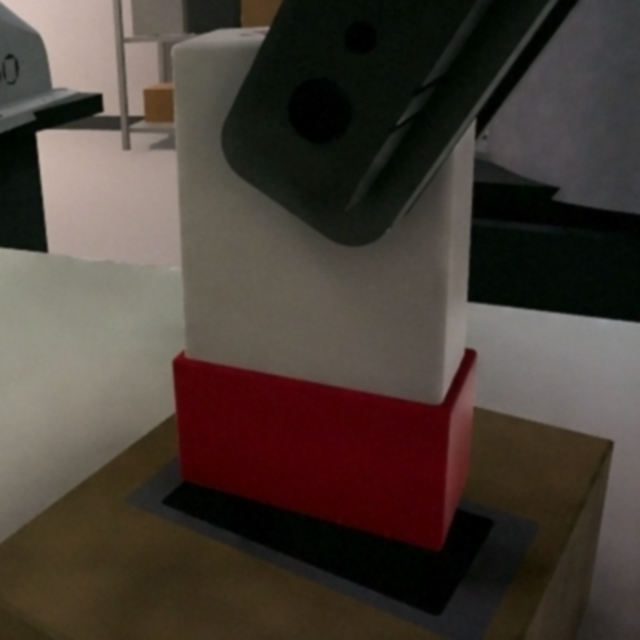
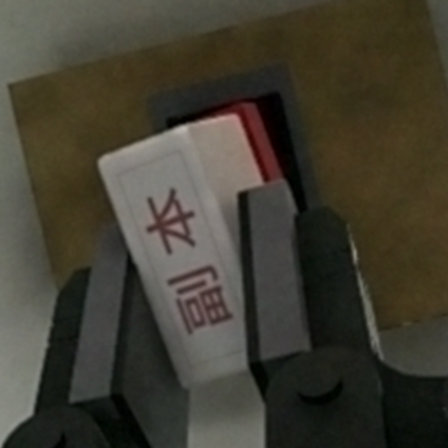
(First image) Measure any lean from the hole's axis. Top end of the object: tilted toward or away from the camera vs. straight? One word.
toward
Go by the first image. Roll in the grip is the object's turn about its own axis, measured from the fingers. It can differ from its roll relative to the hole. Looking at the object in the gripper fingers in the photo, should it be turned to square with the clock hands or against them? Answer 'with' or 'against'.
with
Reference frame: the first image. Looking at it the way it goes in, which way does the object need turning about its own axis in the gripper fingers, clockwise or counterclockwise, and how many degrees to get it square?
5° clockwise
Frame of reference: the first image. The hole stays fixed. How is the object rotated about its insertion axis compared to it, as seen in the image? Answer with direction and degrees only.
counterclockwise 7 degrees
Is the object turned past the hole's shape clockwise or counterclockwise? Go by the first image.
counterclockwise
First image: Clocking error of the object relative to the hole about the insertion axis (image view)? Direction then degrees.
CCW 7 deg
